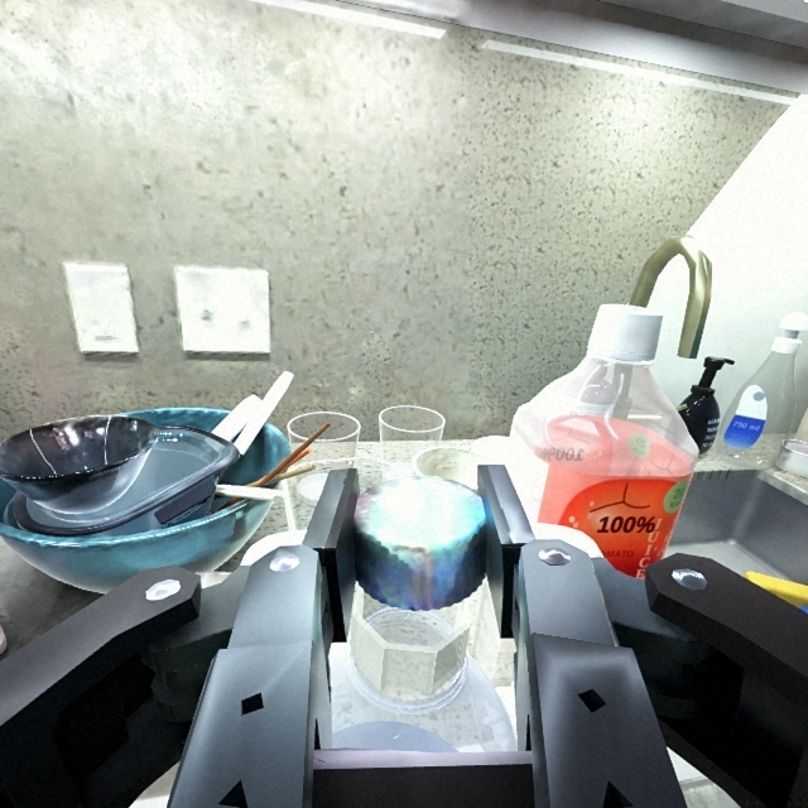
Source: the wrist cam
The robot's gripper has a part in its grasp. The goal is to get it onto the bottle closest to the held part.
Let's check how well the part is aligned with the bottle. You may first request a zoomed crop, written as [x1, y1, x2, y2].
[250, 470, 530, 750]
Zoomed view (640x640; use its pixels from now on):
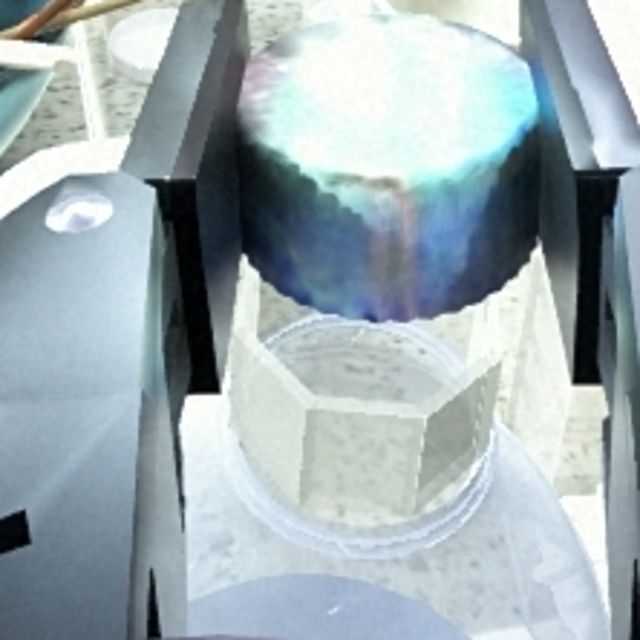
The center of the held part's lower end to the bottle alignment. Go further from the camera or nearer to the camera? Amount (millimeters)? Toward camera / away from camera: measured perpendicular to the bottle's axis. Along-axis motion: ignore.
Nearer, 10 mm
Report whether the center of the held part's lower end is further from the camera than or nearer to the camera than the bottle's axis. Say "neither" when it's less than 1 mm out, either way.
Further
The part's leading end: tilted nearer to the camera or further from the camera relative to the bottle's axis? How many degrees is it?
Nearer, 1°
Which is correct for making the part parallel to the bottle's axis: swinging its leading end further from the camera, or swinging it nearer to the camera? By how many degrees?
Further, 1°
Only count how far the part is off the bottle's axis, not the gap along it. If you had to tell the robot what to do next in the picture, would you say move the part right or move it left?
I'd say move it left.
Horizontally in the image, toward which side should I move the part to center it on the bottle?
The left.
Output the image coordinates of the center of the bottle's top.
(370, 302)
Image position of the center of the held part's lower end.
(387, 210)
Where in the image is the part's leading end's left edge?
(236, 203)
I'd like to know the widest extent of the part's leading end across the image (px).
307 px
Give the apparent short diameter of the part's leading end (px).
203 px
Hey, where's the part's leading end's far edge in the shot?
(397, 122)
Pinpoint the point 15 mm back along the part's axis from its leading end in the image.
(385, 91)
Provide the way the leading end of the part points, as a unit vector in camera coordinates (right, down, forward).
[0.03, 0.95, 0.32]
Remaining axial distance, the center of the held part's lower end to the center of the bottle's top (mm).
3 mm
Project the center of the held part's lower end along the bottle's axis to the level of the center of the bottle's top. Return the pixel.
(384, 234)
